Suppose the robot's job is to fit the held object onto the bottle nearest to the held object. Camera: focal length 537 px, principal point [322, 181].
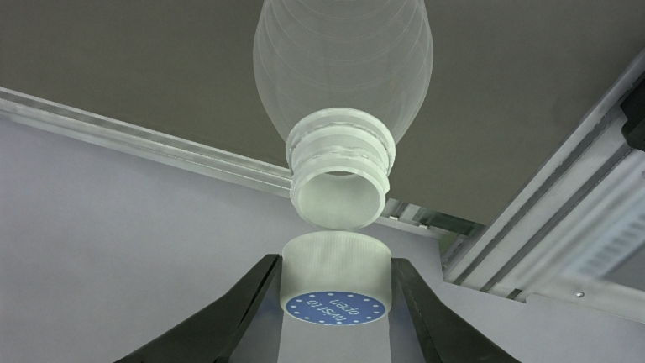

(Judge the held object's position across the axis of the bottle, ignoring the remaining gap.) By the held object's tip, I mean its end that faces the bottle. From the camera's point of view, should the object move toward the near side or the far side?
Toward the near side.
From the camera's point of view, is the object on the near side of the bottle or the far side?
The far side.
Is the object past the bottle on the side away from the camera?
Yes
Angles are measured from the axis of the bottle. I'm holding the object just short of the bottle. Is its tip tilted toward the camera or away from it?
Toward the camera.
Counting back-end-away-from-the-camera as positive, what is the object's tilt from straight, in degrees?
14 degrees
